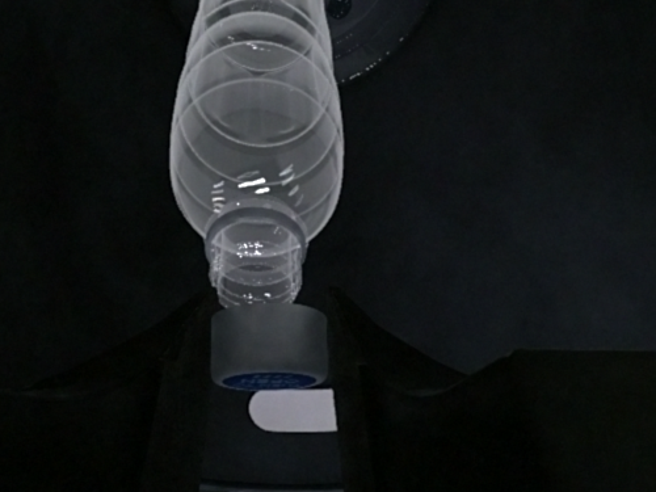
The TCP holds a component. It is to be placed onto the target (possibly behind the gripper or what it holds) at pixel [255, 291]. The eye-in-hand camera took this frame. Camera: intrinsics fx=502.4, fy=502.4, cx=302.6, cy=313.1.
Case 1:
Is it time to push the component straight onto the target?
No. Swing the component's tail end 20° closer to the camera, pivoting on its leading end. Move the component 4 mm left and 4 mm farther from the camera. Then slide it straight on.
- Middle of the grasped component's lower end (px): (269, 321)
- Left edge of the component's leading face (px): (211, 321)
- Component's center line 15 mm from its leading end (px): (269, 376)
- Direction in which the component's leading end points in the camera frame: [-0.03, -0.95, 0.31]
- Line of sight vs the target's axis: 49°
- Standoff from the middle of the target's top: 14 mm
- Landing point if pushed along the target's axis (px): (269, 283)
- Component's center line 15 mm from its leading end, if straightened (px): (269, 368)
